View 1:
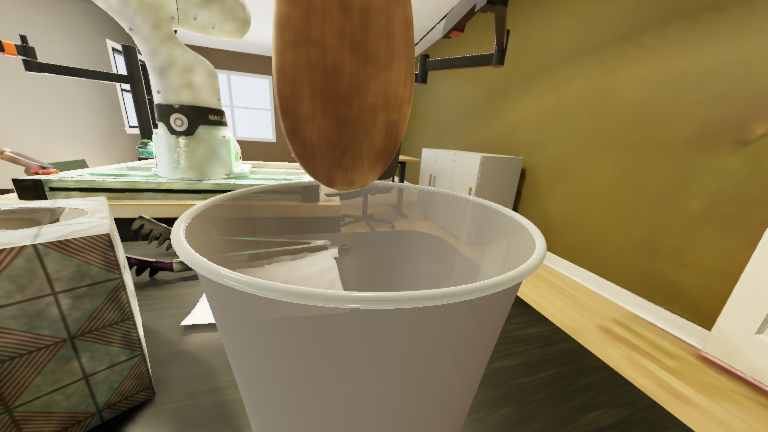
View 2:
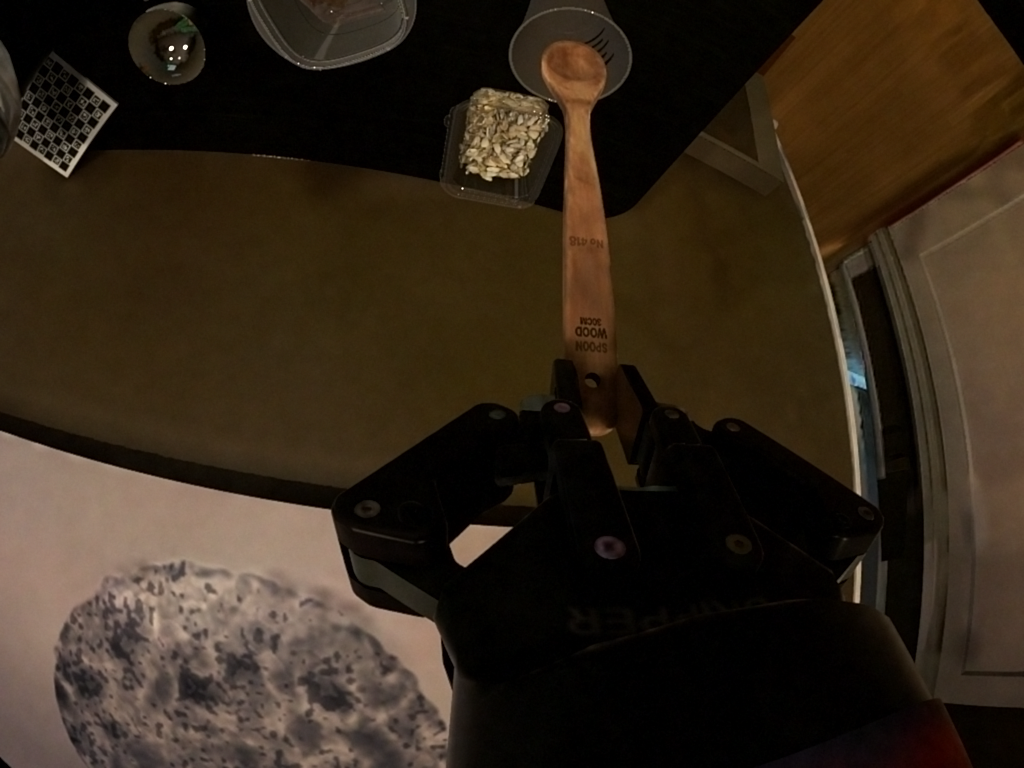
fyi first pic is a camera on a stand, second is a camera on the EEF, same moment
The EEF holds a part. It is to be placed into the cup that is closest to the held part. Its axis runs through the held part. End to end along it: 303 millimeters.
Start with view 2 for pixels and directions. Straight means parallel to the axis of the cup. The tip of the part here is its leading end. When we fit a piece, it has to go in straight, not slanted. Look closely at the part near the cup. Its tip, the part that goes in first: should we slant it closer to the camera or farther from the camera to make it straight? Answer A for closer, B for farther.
A

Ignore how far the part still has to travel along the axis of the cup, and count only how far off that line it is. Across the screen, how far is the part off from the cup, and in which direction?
1.3 mm to the right

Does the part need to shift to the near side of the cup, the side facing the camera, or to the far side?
far

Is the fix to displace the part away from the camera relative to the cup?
Yes
